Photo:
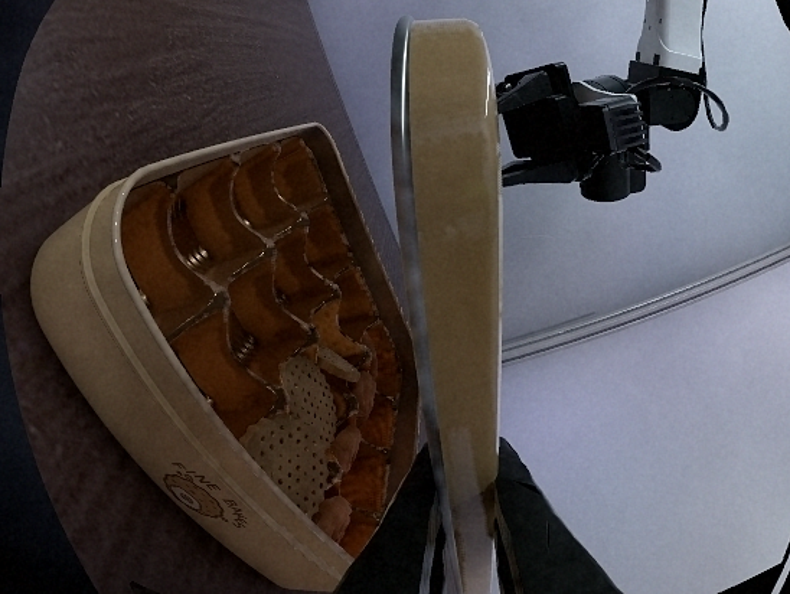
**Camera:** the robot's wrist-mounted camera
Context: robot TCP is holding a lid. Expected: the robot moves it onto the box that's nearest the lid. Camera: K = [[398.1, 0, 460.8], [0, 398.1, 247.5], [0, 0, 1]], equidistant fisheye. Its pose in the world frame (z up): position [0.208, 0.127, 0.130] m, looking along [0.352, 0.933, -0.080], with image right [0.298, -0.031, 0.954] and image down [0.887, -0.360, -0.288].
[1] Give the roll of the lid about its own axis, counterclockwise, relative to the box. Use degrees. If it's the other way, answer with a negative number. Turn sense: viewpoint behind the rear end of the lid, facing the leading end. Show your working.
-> Across its leading end, its midline runs from (421, 47) to (452, 445)
Matched to the box, that would run from (422, 49) to (452, 453)
So it's rolled about 4° counterclockwise
Answer: 4

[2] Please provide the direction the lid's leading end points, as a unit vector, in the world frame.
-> [-0.25, -0.02, -0.97]

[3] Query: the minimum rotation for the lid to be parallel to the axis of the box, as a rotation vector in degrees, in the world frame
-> [1, -15, 0]

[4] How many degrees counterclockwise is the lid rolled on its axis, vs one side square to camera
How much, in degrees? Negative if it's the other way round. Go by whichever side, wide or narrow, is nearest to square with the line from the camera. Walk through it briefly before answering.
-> Across its leading end, its midline runs from (421, 47) to (452, 445)
Square to the camera, that would run from (428, 86) to (454, 513)
So it's rolled about 32° counterclockwise
Answer: 32

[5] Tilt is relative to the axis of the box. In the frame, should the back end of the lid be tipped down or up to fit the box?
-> up

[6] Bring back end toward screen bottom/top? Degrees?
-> Toward screen top, 13°

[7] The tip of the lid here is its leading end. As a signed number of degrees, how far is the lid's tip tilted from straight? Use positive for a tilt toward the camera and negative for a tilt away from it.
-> +8°

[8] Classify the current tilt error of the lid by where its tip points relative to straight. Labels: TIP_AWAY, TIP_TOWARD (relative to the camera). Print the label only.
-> TIP_TOWARD

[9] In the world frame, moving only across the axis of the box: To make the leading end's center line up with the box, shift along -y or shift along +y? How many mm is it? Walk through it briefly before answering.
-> Move down in the image ≈ 0.7 mm, along [0.89, -0.46, 0.00]
Move farther from the camera ≈ 11.8 mm, along [0.46, 0.89, 0.00]
y: 0.7 × -0.46 + 11.8 × 0.89 = 10.2 mm
Answer: +y, 10.2 mm

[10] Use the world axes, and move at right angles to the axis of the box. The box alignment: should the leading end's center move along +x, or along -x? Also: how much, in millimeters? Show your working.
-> Move down in the image ≈ 0.7 mm, along [0.89, -0.46, 0.00]
Move farther from the camera ≈ 11.8 mm, along [0.46, 0.89, 0.00]
x: 0.7 × 0.89 + 11.8 × 0.46 = 6.1 mm
Answer: +x, 6.1 mm

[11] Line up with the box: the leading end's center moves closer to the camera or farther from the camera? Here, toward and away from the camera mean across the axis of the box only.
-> farther

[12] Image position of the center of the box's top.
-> (345, 327)

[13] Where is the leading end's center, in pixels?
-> (439, 300)

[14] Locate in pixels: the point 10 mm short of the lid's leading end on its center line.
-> (464, 298)

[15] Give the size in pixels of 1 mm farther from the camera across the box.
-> 0.9

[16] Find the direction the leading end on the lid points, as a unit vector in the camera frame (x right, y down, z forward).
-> [-1.00, 0.06, -0.03]

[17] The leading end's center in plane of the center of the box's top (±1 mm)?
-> no

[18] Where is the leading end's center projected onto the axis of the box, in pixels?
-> (444, 300)

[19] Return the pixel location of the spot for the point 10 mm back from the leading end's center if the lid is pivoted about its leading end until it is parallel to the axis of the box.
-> (463, 293)

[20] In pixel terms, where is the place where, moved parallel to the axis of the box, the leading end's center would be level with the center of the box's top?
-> (334, 328)
